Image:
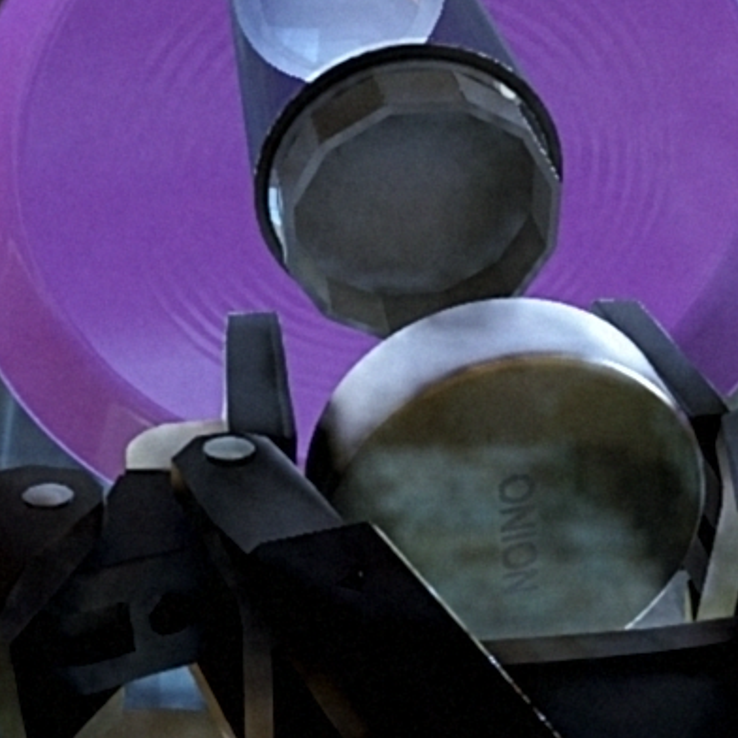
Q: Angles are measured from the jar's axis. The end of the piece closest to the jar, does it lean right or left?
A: It leans left.
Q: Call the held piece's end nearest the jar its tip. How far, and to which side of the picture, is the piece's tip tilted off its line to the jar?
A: 4° to the left
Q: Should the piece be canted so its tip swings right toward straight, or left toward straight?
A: Right
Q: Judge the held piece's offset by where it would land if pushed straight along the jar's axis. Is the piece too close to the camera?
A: No.
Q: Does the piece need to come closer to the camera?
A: Yes.
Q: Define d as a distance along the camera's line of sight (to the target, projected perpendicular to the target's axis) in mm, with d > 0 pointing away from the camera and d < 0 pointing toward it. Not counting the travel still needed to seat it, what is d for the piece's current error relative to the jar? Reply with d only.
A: 11.8
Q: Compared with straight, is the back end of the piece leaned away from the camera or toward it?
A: Toward the camera
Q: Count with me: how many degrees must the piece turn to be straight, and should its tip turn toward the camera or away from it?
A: 10 degrees, toward the camera.
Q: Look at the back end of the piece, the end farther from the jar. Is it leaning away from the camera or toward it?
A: Toward it
